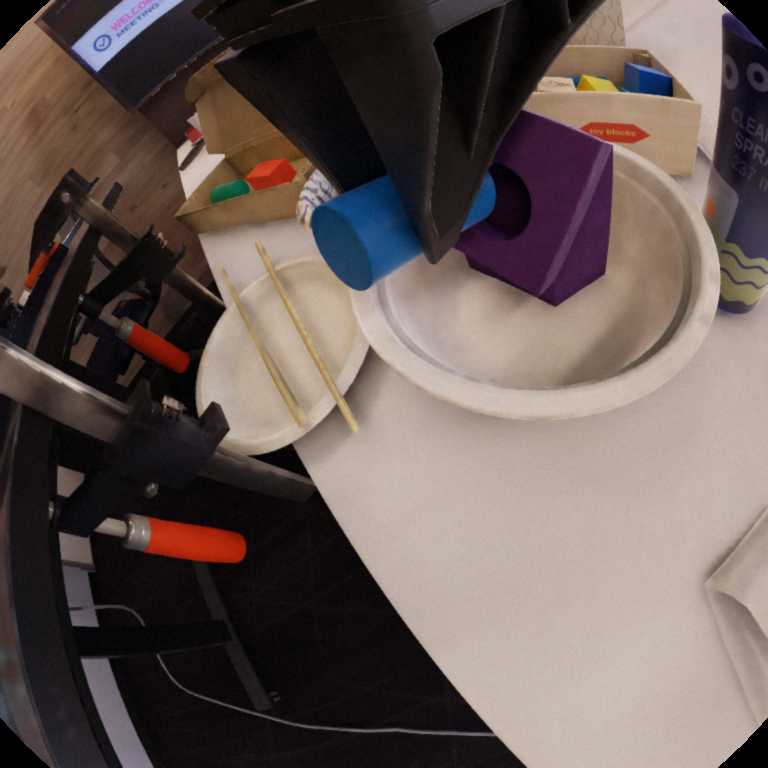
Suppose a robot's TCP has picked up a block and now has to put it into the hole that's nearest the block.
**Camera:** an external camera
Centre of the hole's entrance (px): x=492, y=202
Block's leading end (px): x=464, y=186
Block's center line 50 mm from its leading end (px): x=362, y=236
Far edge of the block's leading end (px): x=439, y=193
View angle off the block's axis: 43°
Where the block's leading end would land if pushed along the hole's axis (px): x=470, y=185
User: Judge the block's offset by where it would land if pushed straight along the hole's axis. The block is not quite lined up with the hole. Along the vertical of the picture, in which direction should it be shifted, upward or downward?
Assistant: Downward
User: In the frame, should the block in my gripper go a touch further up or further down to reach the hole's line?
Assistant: down
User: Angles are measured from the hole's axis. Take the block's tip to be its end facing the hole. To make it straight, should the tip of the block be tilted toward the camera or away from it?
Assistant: The tip should be tilted 10° away from the camera.
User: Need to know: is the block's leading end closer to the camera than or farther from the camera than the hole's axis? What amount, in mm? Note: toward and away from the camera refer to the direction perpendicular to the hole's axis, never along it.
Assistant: Farther, 7.0 mm
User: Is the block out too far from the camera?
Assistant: Yes
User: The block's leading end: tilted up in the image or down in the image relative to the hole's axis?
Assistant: Up
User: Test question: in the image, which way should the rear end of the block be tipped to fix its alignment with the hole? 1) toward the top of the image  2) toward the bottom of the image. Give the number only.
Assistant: 1
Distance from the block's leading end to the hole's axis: 11.4 mm
